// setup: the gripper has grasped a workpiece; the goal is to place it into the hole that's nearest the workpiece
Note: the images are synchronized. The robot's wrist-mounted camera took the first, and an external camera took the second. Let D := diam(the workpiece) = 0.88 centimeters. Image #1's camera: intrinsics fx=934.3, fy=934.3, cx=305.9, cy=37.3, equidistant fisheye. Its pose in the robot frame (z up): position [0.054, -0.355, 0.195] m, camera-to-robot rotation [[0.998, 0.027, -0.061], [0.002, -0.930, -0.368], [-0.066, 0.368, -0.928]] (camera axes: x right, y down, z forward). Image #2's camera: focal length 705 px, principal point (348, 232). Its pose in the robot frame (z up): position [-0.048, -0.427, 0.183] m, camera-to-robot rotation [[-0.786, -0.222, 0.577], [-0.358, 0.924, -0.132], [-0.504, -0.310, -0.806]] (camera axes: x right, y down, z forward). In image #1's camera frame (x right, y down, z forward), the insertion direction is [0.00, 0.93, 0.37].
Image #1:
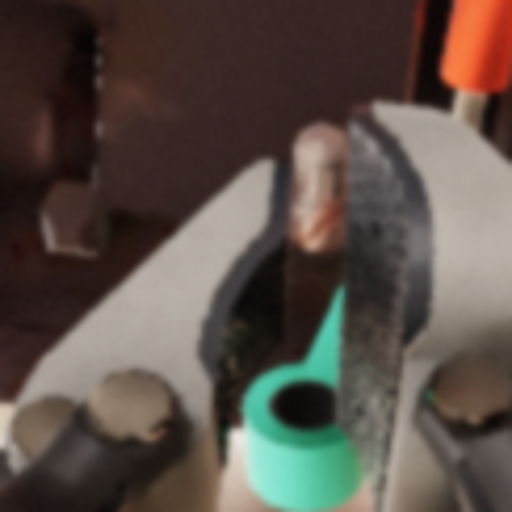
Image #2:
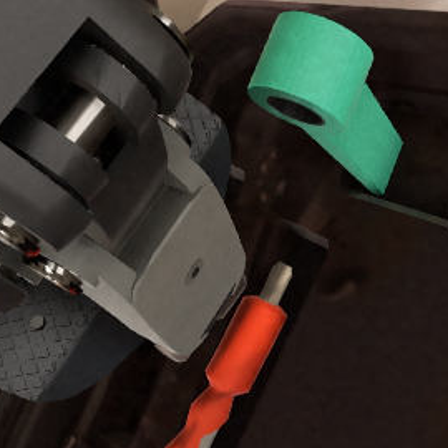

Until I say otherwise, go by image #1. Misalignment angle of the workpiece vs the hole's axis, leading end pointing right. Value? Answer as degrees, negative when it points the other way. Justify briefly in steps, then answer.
Leading end at (321, 232)
20 mm back along its center line: (322, 141)
If it were straight, that would be at (322, 110)
The difference has a component of 0.1 px left
At about 7.47 px/mm, that's 0.1 / 7.47 = 0.0 mm
Its tail end leans asin(0.0 / 20) = 0° that way
So: 0
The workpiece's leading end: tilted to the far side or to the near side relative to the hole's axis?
Far side
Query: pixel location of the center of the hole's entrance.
(306, 404)
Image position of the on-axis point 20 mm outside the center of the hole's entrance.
(306, 311)
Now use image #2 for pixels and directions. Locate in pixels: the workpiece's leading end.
(230, 268)
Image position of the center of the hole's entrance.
(296, 111)
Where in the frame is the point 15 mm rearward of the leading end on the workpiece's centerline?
(184, 330)
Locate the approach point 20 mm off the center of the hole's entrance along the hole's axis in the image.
(258, 203)
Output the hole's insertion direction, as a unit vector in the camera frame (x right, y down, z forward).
[0.36, -0.92, 0.13]
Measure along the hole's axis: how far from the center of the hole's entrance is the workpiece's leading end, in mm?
33.6 mm
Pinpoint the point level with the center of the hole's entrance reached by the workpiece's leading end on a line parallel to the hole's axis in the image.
(293, 114)
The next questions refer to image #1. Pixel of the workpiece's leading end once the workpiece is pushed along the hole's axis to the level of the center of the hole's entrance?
(318, 398)
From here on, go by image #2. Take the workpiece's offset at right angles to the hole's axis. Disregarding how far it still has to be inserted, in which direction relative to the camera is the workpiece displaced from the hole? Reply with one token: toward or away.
away
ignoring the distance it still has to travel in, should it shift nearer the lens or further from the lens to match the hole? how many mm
nearer the lens, 2.6 mm
